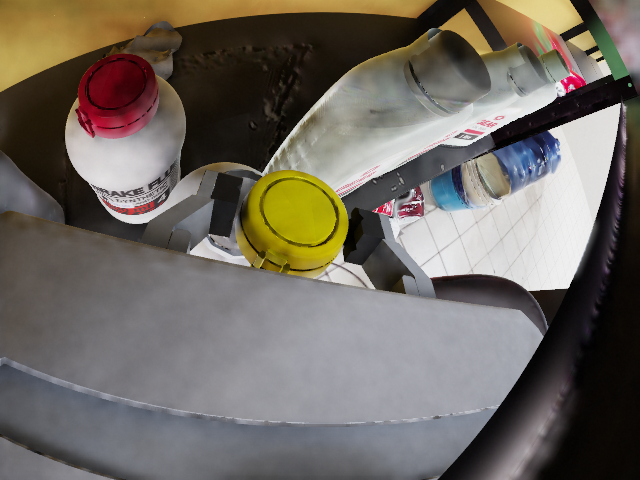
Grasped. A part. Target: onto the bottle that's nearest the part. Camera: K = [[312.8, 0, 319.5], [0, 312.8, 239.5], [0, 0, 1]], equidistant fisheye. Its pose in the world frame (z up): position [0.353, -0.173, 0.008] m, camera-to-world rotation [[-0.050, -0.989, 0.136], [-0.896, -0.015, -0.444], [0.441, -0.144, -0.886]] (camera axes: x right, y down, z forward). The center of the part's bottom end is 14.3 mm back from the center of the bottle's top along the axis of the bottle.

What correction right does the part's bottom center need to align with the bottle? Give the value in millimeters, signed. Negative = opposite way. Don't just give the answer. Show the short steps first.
Bottom at (286, 235), bottle at (243, 209)
Gap along the axis ≈ 14.3 mm
Pushed straight on, it lands at (275, 240)
Its miss has a component of 33.5 px right
Scale that way ≈ 2.13 px/mm
Offset = 33.5 / 2.13 = 15.7 mm
=> -15.7
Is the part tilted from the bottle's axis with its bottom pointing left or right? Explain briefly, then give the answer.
Bottom at (286, 235)
10 mm back along its center line: (293, 223)
If it were straight, that would be at (295, 231)
The difference has a component of 1.4 px left
At about 2.41 px/mm, that's 1.4 / 2.41 = 0.6 mm
Its top leans asin(0.6 / 10) = 3° that way, so its bottom points right
=> Right
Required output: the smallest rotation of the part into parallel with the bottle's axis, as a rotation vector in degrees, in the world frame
[2, -20, 0]
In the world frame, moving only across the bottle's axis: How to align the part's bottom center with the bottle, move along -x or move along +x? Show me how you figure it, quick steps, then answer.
Move right ≈ -15.7 mm, along [-0.06, -1.00, 0.00]
Move down in the image ≈ -12.9 mm, along [-1.00, 0.06, 0.00]
x: -15.7 × -0.06 + -12.9 × -1.0 = 13.8 mm
=> +x
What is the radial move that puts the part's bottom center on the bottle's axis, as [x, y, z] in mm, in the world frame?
[13.8, 15.0, 0.0]
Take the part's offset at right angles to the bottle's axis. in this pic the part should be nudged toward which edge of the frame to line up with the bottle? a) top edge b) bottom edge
a
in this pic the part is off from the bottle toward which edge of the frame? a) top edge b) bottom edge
b
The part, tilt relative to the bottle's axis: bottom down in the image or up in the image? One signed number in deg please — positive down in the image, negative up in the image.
+20
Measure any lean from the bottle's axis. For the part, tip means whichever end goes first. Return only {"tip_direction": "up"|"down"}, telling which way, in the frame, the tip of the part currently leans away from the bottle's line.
{"tip_direction": "down"}
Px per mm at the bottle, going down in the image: 2.2
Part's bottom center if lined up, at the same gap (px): (250, 201)
